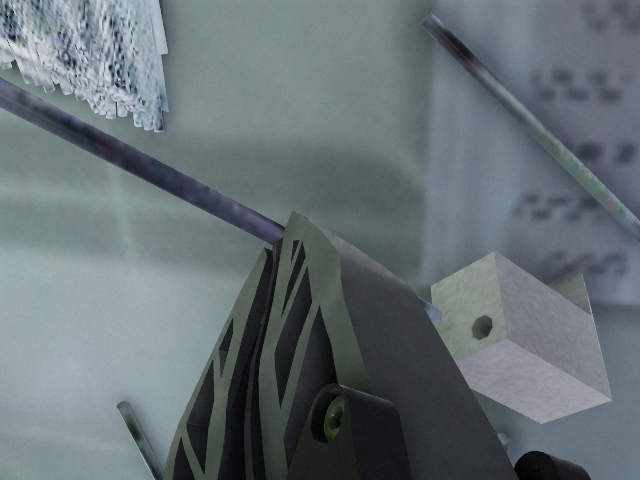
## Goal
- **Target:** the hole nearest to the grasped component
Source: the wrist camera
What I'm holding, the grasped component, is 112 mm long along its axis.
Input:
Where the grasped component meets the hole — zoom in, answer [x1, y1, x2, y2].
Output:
[410, 290, 510, 390]
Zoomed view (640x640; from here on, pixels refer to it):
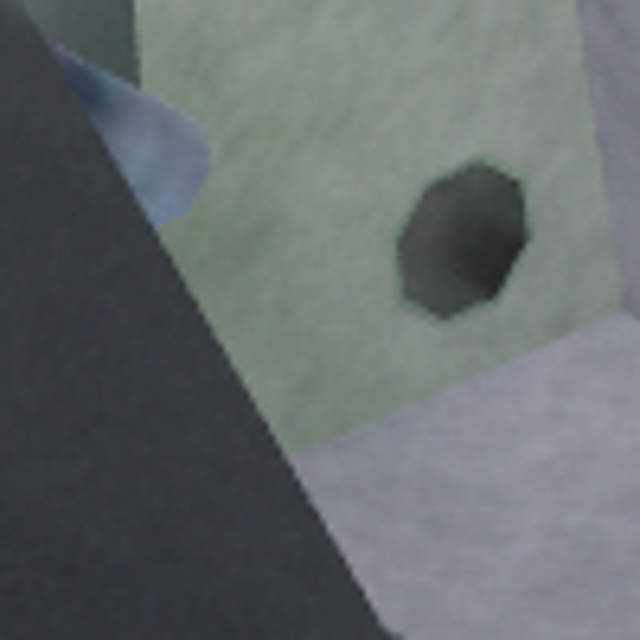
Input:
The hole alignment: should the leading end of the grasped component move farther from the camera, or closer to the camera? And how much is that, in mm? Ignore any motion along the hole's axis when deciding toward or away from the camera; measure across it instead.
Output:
Closer, 1.9 mm
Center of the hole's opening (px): (461, 240)
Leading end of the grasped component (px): (165, 171)
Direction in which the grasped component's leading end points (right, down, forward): [0.80, 0.42, 0.43]
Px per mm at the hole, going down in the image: 26.6
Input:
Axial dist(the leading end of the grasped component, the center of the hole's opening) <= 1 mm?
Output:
No
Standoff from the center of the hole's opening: 12.5 mm
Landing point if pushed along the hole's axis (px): (387, 296)
